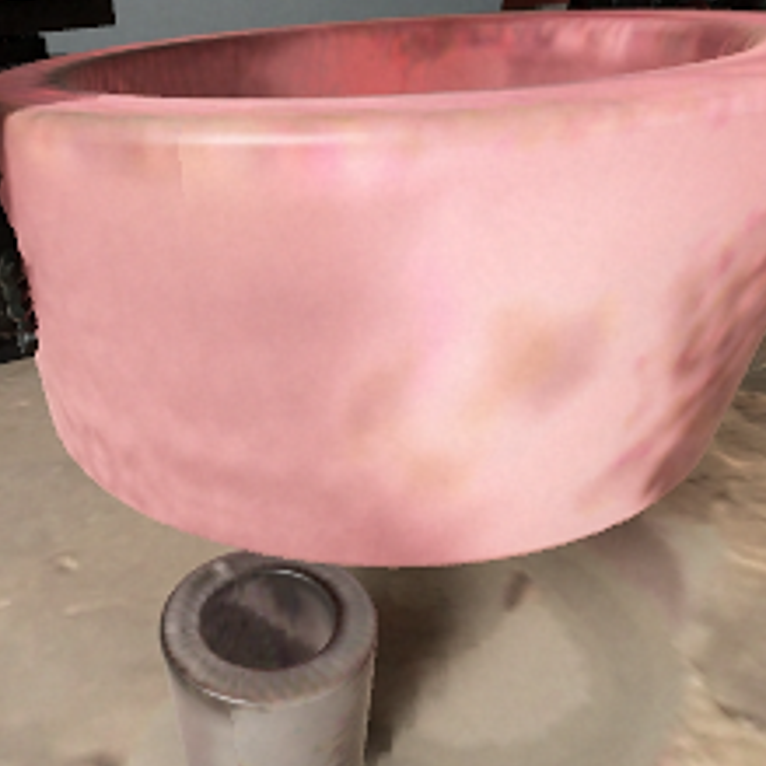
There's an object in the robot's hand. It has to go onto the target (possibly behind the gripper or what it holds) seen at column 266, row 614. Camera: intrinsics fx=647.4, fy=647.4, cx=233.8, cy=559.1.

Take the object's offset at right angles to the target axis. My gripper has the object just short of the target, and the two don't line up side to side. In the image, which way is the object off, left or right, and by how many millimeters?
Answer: Right, 10.7 mm
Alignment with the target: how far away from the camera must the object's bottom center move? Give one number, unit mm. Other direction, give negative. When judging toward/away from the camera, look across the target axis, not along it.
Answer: -15.2
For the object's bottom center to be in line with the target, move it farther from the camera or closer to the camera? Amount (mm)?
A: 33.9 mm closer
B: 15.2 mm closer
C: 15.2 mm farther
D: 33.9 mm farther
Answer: B
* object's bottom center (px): (358, 364)
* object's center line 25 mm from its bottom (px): (377, 102)
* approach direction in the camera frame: [0.07, 0.75, 0.66]
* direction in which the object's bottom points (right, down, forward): [0.06, 0.74, 0.67]
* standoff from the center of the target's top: 26.1 mm
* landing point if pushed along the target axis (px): (348, 538)
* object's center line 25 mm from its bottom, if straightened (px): (375, 101)
